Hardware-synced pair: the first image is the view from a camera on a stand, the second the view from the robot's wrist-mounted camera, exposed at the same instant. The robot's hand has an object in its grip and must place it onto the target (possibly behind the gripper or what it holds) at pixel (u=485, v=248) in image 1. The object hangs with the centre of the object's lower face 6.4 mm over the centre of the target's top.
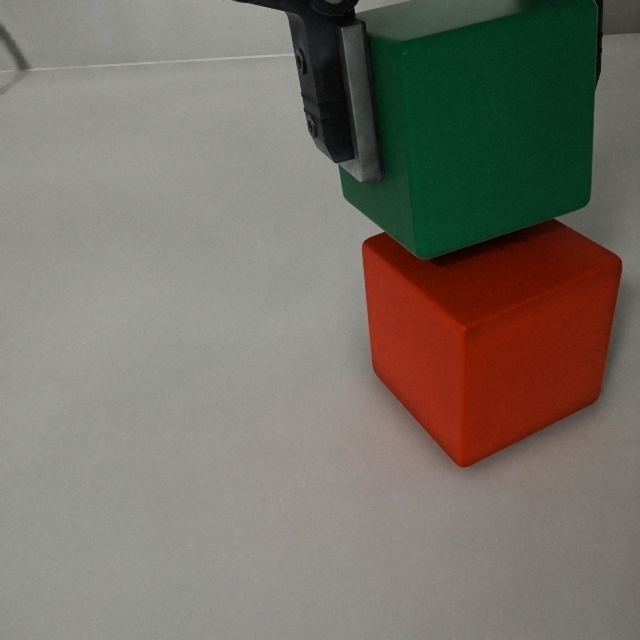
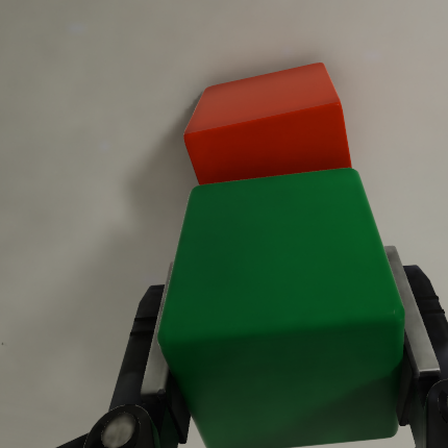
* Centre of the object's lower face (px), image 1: (458, 204)
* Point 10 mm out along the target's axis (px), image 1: (486, 215)
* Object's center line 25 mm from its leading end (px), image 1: (452, 113)
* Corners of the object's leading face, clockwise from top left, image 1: (342, 200), (486, 157), (594, 208), (420, 264)
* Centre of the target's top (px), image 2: (277, 187)
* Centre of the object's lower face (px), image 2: (282, 236)
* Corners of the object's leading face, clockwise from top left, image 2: (189, 183), (357, 163), (360, 280), (222, 295)
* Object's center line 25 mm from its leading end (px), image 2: (286, 301)
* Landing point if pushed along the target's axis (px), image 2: (282, 224)
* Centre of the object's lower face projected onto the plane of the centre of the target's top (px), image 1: (458, 224)
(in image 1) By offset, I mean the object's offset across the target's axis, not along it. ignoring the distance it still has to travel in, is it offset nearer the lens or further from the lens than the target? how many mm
further from the lens, 12.5 mm
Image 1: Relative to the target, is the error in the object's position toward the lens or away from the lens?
Away from the lens
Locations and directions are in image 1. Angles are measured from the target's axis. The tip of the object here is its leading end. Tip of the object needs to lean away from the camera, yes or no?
Yes
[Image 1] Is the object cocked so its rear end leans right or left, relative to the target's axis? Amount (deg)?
3 deg left
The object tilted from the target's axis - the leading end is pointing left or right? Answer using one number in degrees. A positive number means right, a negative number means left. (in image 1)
3
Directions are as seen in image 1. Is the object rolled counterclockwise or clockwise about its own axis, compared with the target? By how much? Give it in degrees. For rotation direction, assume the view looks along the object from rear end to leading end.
5 deg clockwise
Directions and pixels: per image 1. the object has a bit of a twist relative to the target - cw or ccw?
cw
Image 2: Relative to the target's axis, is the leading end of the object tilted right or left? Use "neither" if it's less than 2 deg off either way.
neither
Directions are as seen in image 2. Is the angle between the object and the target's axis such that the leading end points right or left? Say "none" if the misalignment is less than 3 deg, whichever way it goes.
none
